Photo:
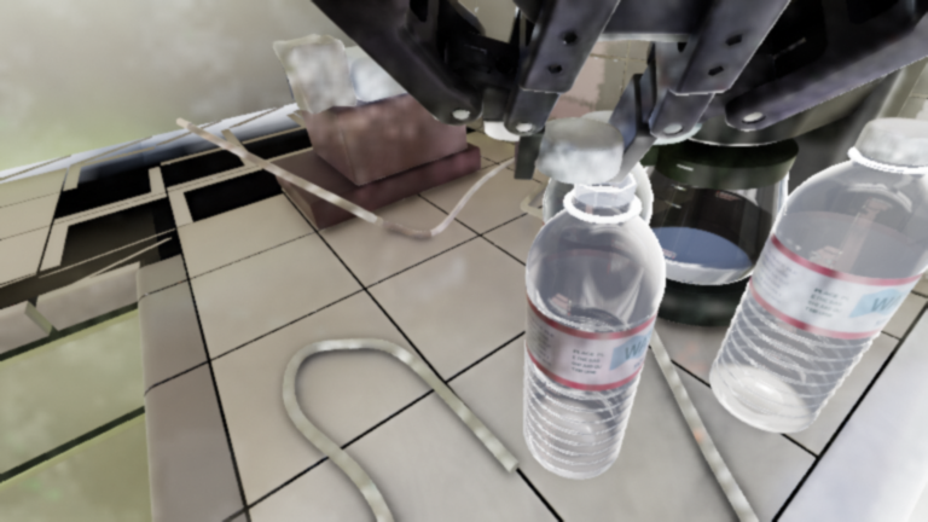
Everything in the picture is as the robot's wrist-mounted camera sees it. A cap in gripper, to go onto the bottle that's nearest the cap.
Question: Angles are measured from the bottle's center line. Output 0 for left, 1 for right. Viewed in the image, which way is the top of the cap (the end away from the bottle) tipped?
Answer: 1

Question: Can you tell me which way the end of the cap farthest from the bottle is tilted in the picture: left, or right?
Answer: Right

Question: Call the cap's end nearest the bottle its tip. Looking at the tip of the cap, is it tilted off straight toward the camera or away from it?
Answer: Away

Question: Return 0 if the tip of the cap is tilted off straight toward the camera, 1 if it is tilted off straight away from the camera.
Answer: 1

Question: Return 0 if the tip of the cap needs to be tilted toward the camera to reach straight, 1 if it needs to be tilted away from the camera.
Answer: 0

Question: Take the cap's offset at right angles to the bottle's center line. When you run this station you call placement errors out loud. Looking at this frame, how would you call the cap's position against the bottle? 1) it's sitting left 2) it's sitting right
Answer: 1

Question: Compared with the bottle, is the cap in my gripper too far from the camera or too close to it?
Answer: It's too close to the camera.

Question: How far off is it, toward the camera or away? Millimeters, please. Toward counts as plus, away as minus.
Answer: +21 mm
